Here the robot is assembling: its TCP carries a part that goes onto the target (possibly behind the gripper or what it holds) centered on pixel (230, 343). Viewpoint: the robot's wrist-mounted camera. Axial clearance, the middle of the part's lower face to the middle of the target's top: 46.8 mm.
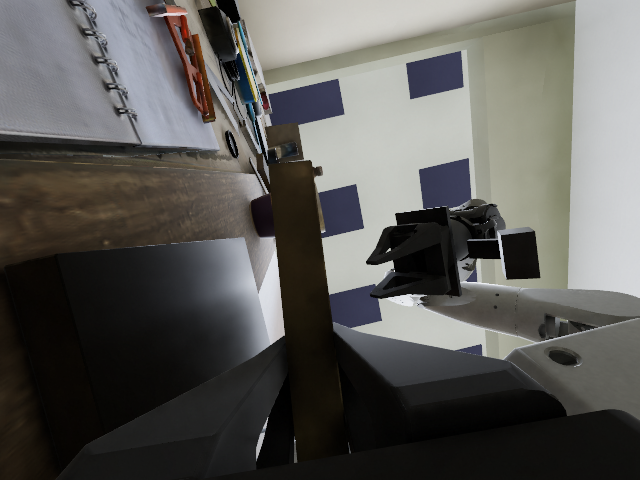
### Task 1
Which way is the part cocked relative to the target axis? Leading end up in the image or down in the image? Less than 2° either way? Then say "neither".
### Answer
up
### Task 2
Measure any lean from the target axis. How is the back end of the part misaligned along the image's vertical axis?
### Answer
Tilted down
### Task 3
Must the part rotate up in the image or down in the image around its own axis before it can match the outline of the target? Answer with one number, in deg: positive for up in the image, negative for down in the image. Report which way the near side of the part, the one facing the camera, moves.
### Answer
-11
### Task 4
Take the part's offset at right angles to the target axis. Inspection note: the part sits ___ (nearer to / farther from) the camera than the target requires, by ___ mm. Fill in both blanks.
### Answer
Farther from, 10.1 mm
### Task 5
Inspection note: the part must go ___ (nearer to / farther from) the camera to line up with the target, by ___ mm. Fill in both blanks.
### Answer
Nearer to, 10.1 mm
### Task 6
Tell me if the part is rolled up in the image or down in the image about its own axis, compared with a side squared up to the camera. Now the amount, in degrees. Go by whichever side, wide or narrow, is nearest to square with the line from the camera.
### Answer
down, 9°
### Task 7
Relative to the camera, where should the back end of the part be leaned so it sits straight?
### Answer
Toward the camera
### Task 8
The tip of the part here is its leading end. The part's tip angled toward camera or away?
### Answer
toward
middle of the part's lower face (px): (300, 327)
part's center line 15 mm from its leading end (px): (321, 324)
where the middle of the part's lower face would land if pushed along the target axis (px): (236, 343)
